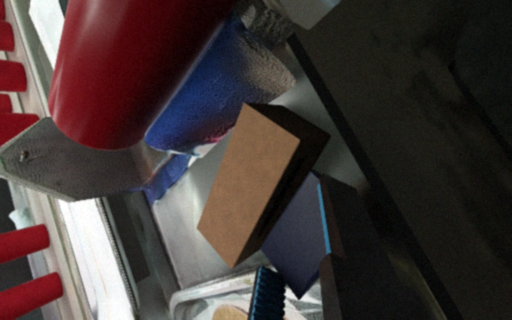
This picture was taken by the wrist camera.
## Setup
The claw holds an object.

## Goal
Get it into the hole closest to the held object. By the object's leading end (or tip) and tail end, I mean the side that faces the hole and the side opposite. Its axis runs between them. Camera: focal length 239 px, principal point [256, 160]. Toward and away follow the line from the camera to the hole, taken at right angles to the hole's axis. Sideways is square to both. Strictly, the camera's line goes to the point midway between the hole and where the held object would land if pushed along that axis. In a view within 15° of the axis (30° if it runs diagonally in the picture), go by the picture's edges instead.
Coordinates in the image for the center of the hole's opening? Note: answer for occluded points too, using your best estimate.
[277, 202]
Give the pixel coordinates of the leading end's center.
[283, 212]
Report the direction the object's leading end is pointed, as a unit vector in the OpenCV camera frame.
[-0.59, -0.61, 0.53]
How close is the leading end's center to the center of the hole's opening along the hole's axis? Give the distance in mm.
9 mm
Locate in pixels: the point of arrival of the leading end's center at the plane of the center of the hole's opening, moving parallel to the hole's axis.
[272, 203]
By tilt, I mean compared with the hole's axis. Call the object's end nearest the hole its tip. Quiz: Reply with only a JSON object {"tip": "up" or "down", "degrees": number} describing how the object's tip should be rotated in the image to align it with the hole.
{"tip": "down", "degrees": 6}
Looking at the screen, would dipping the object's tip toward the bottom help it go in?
Yes
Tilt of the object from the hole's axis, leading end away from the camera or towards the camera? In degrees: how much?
away, 5 degrees
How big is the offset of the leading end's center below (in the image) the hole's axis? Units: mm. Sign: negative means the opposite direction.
2
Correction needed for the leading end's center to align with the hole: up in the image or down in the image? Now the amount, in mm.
up, 2 mm
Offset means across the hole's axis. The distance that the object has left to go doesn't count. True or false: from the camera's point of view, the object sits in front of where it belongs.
True
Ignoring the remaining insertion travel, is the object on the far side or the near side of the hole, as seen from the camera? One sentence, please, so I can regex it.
It is on the near side.
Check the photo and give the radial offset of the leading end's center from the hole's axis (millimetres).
8 mm
